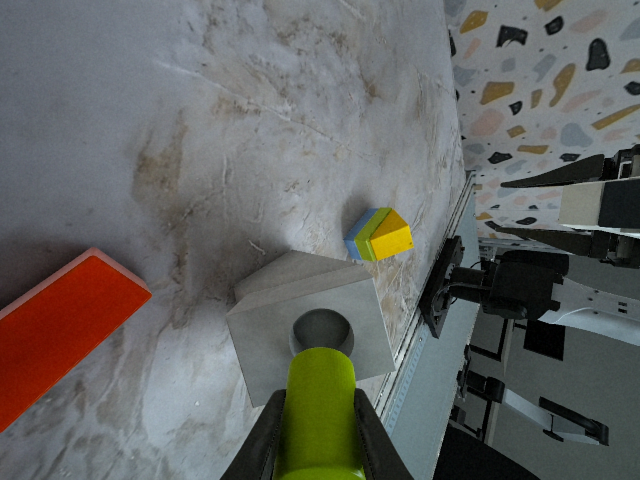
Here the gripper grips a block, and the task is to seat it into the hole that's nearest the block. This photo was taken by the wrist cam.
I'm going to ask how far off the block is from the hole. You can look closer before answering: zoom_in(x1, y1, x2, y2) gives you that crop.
zoom_in(210, 240, 450, 480)
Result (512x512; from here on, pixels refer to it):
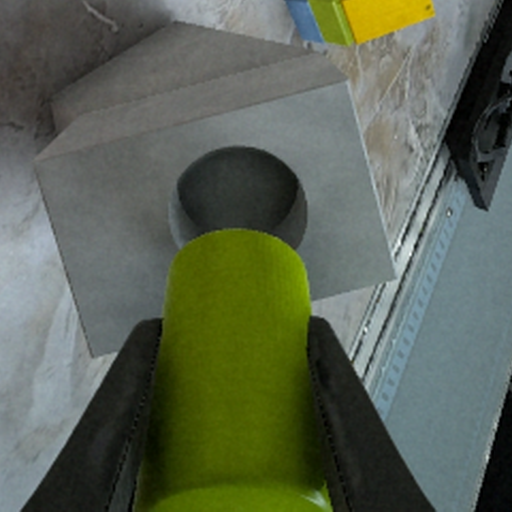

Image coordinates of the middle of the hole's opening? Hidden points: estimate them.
x=238, y=213

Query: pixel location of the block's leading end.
x=237, y=275

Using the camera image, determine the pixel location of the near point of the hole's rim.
x=236, y=145

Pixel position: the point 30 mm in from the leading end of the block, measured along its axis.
x=236, y=463

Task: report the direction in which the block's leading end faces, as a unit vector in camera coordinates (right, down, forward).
[0.01, -0.41, 0.91]

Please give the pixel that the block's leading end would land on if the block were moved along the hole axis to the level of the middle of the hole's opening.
x=236, y=244

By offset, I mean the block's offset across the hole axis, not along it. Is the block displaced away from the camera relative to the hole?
Yes

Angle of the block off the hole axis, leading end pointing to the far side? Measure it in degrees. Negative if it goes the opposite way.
-20

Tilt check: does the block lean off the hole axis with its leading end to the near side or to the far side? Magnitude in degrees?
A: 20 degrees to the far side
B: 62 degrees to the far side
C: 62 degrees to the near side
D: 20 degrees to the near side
D

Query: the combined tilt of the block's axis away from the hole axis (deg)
20 degrees
